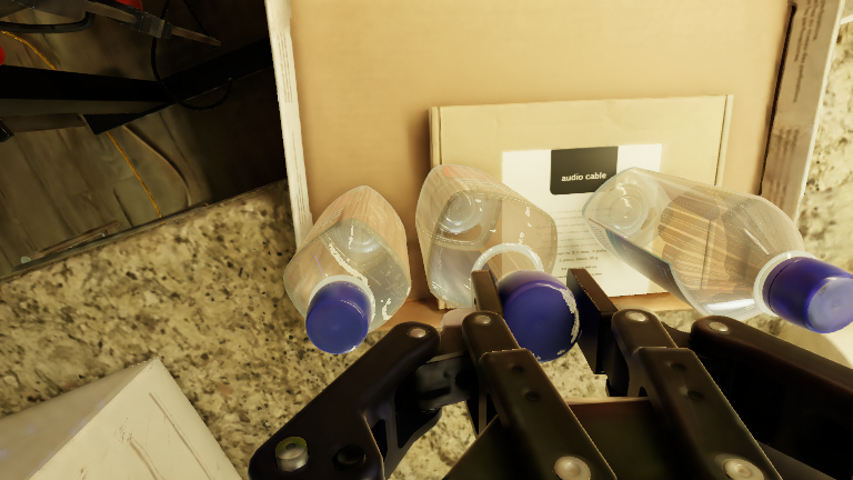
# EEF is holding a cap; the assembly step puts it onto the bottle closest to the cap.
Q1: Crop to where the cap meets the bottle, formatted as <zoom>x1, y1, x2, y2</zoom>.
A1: <zoom>460, 230, 580, 350</zoom>
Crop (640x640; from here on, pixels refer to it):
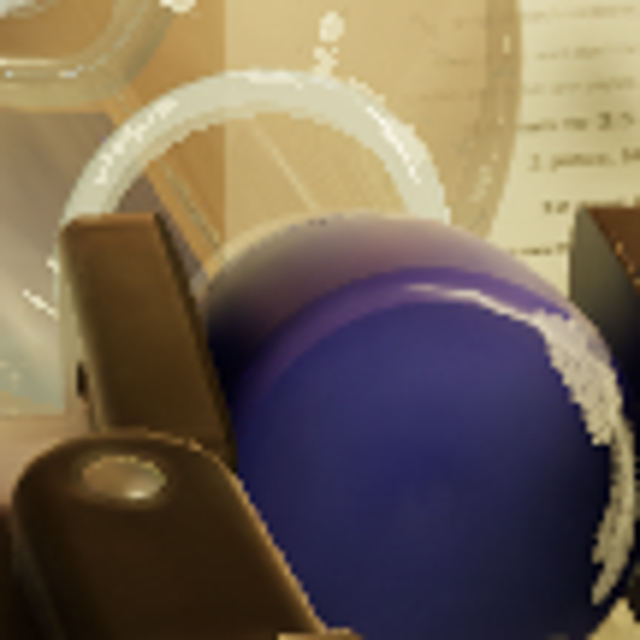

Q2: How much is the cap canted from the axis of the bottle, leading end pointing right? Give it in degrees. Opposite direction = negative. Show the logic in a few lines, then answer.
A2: Leading end at [358, 413]
20 mm back along its center line: [427, 489]
If it were straight, that would be at [452, 549]
The difference has a component of 27.3 px left
At about 15.61 px/mm, that's 27.3 / 15.61 = 1.7 mm
Its rear end leans asin(1.7 / 20) = 5° that way, so its leading end points right
Final answer: +5

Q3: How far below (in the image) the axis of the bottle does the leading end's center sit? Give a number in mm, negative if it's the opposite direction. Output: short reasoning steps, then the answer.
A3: Leading end at [358, 413], bottle at [314, 353]
Gap along the axis ≈ 10.9 mm
Pushed straight on, it lands at [316, 351]
Its miss has a component of 2.2 px up in the image
Scale that way ≈ 12.27 px/mm
Offset = 2.2 / 12.27 = 0.2 mm
Final answer: -0.2

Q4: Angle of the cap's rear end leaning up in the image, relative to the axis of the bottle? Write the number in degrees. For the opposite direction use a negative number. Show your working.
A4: Leading end at [358, 413]
20 mm back along its center line: [427, 489]
If it were straight, that would be at [452, 549]
The difference has a component of 57.6 px up in the image
At about 14.46 px/mm, that's 57.6 / 14.46 = 4.0 mm
Its rear end leans asin(4.0 / 20) = 12° that way, so its leading end points down in the image
Final answer: +12

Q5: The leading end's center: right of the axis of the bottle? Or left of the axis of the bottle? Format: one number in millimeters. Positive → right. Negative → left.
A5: +0.1

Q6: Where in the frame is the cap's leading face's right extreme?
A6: [568, 410]

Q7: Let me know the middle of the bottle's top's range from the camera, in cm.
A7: 18.3 cm
